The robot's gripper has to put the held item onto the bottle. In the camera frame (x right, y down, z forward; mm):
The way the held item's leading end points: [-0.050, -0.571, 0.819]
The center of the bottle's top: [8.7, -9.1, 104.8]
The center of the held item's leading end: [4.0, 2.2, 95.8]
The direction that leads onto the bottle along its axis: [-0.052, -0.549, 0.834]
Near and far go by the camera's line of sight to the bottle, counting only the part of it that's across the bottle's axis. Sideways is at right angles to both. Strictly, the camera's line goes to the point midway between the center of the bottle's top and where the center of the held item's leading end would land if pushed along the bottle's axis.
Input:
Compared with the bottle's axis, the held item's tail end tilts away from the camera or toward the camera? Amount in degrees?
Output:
away, 1°
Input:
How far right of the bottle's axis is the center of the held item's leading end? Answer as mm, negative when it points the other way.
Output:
-6.2
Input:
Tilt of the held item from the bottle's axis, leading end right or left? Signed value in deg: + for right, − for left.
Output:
0
